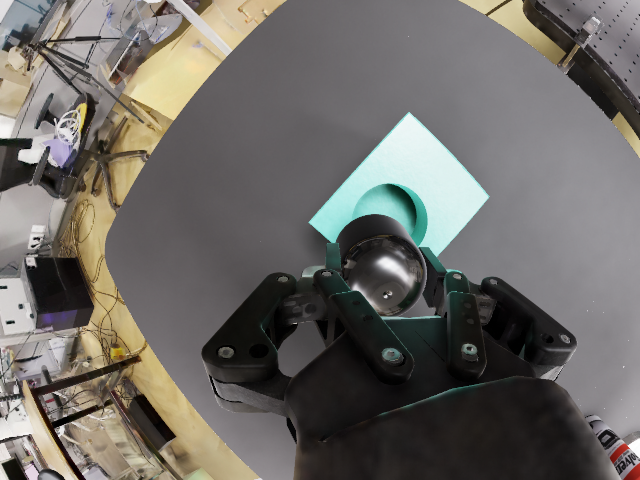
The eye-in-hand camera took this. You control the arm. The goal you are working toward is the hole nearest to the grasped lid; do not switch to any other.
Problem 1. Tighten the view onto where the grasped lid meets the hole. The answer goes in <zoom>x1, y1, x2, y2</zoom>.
<zoom>250, 120, 470, 340</zoom>
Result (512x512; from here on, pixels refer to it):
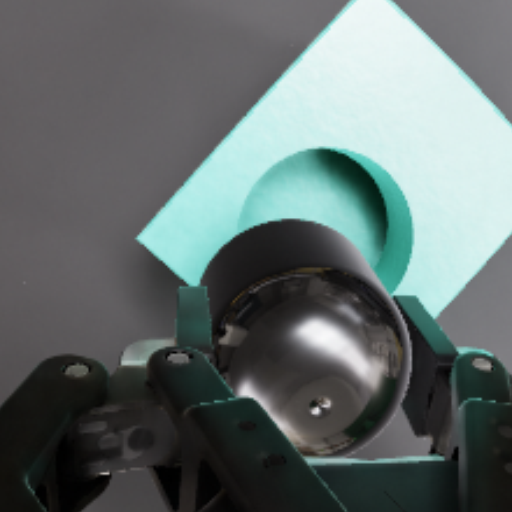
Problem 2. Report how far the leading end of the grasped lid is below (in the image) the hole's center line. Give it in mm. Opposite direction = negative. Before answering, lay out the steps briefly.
Leading end at (286, 306), hole at (327, 238)
Gap along the axis ≈ 5.9 mm
Pushed straight in, it lands at (284, 301)
Its miss has a component of 63.5 px toward the bottom of the picture
Scale that way ≈ 3.34 px/mm
Offset = 63.5 / 3.34 = 19.0 mm
=> 19.0
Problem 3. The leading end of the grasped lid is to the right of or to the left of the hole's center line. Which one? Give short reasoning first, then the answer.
Leading end at (286, 306), hole at (327, 238)
Gap along the axis ≈ 5.9 mm
Pushed straight in, it lands at (284, 301)
Its miss has a component of 40.0 px to the left
Scale that way ≈ 3.34 px/mm
Offset = 40.0 / 3.34 = 12.0 mm
=> left
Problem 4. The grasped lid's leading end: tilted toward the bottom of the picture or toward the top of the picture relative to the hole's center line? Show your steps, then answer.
Leading end at (286, 306)
50 mm back along its center line: (317, 400)
If it were straight, that would be at (310, 363)
The difference has a component of 38.4 px toward the bottom of the picture
At about 4.3 px/mm, that's 38.4 / 4.3 = 8.9 mm
Its rear end leans asin(8.9 / 50) = 10° that way, so its leading end points toward the top of the picture
=> up
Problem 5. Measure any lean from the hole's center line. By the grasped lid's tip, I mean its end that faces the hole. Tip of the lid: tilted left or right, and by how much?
Left by 3°
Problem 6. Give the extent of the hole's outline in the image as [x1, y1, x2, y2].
[236, 147, 413, 326]
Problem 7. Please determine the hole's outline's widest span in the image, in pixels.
180 px
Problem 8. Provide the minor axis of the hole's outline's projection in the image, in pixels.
175 px
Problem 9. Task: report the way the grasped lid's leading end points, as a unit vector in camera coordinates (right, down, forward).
[0.03, -0.38, 0.93]
